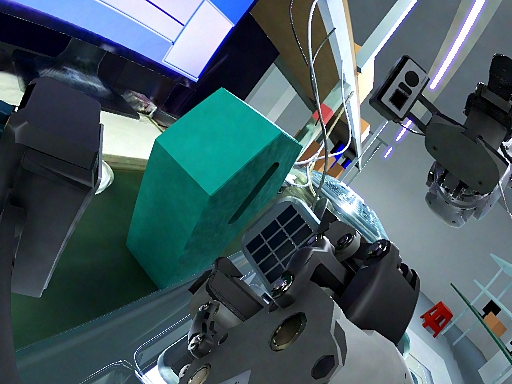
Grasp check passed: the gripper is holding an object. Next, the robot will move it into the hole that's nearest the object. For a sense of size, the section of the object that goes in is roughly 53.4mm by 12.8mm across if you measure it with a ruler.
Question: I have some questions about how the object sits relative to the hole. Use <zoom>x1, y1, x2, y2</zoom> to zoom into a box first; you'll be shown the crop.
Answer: <zoom>200, 140, 360, 300</zoom>
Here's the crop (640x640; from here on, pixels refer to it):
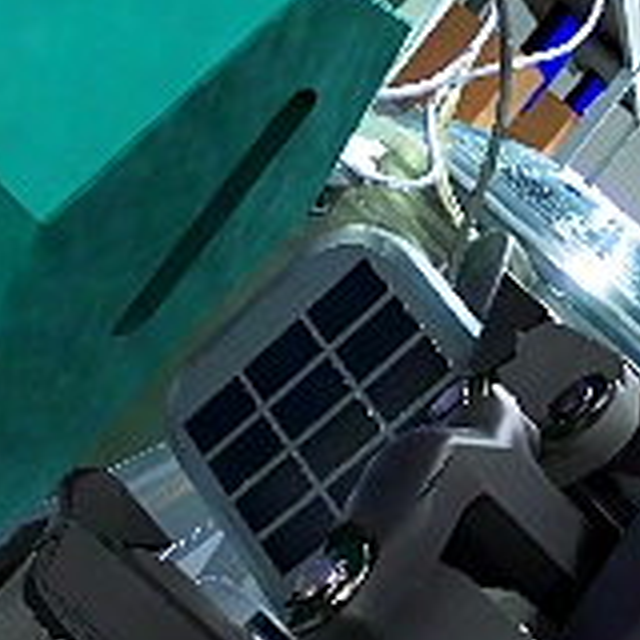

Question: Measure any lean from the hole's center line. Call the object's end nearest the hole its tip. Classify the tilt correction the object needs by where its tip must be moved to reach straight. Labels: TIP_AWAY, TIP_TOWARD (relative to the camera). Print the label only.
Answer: TIP_TOWARD

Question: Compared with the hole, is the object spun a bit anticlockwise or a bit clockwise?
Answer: clockwise

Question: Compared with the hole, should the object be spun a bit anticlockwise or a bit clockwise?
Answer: anticlockwise

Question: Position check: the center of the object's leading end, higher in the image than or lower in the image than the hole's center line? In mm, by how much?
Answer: 5.7 mm lower

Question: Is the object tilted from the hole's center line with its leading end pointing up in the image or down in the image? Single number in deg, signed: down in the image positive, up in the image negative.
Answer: -10

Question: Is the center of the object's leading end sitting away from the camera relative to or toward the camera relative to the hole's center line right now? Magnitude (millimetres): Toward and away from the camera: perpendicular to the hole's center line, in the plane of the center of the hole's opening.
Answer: Hard to tell from this view: somewhere between 2.0 mm toward and 8.0 mm away. A closer look or another angle would help.
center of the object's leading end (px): (257, 304)
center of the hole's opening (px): (213, 217)
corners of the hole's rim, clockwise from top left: (297, 86), (324, 94), (140, 330), (103, 340)
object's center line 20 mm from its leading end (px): (323, 396)
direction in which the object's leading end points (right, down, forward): [-0.52, -0.71, 0.48]
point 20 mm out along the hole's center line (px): (299, 296)
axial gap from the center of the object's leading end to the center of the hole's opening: 14.7 mm
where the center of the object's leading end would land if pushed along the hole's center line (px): (196, 247)
